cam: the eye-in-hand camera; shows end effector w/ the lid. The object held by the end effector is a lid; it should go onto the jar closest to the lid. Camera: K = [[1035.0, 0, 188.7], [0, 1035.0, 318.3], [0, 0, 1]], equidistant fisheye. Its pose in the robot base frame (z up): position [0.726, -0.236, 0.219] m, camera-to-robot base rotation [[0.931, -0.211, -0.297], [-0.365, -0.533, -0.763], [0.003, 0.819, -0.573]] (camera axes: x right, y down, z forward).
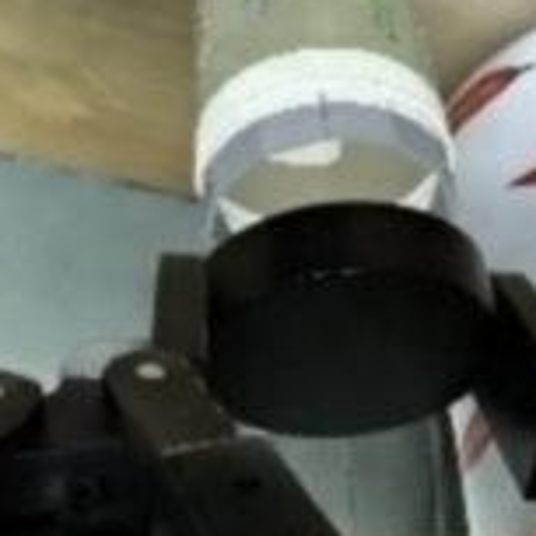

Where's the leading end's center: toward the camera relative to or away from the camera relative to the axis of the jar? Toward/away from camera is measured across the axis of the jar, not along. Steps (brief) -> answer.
Leading end at [338, 299], jar at [331, 225]
Gap along the axis ≈ 14.5 mm
Pushed straight on, it lands at [331, 232]
Its miss has a component of 7.1 px away from the camera
Scale that way ≈ 3.67 px/mm
Offset = 7.1 / 3.67 = 1.9 mm
Answer: away
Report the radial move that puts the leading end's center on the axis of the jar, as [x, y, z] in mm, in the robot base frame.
[0.6, 1.8, 0.0]
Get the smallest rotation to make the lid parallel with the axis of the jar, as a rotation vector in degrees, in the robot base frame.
[0, -1, 0]
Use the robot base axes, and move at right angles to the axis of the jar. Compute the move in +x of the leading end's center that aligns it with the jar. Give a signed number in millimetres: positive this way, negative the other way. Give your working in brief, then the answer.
Move right ≈ 0.2 mm, along [0.98, -0.19, 0.00]
Move away from the camera ≈ -1.9 mm, along [-0.19, -0.98, 0.00]
x: 0.2 × 0.98 + -1.9 × -0.19 = 0.6 mm
Answer: 0.6
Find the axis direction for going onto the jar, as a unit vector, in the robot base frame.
[0.00, 0.00, -1.00]
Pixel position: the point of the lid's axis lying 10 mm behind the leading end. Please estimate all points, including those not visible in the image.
[344, 350]
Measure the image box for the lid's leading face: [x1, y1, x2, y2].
[186, 200, 487, 378]
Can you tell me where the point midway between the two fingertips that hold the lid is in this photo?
[335, 309]
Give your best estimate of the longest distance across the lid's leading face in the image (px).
304 px
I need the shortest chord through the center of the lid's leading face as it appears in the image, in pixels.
176 px
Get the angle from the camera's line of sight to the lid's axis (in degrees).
55 degrees
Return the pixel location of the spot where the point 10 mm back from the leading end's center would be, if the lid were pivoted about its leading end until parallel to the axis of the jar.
[343, 350]
